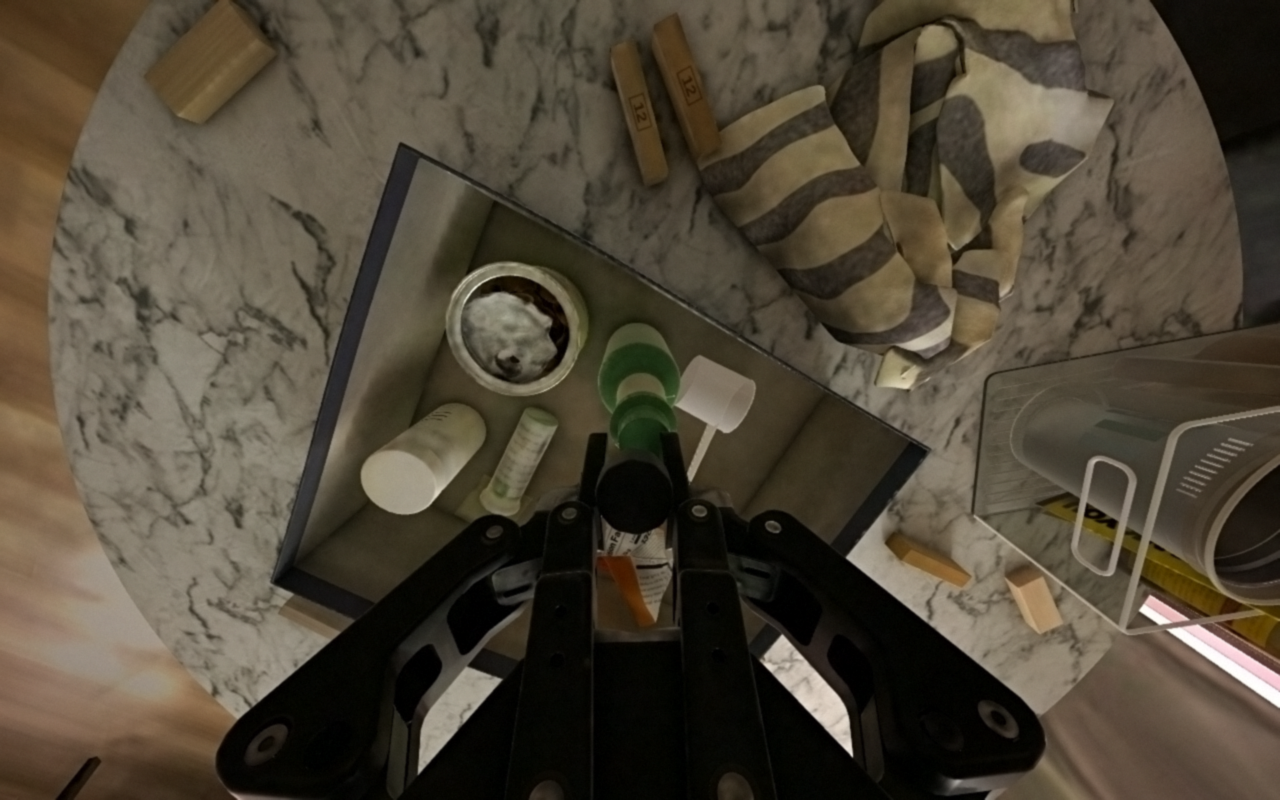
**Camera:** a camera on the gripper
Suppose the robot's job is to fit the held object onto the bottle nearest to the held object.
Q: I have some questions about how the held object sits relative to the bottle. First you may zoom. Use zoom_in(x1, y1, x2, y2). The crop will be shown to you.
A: zoom_in(550, 400, 720, 570)
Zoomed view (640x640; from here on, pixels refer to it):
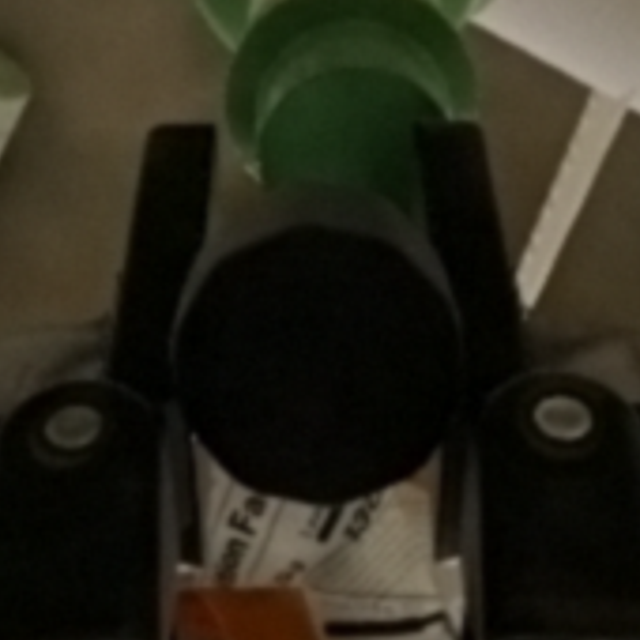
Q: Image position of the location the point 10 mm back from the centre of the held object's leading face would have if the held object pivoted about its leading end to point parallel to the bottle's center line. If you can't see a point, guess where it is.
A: [318, 371]
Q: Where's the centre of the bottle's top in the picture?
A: [357, 160]
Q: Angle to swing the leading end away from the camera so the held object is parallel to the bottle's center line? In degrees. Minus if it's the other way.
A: -10
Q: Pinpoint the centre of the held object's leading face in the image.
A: [317, 307]
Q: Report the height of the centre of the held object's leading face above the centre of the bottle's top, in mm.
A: 23 mm
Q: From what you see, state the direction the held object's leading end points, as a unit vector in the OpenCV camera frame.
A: [-0.01, -0.13, 0.99]
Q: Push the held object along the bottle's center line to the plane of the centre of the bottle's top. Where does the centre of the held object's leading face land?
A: [314, 188]
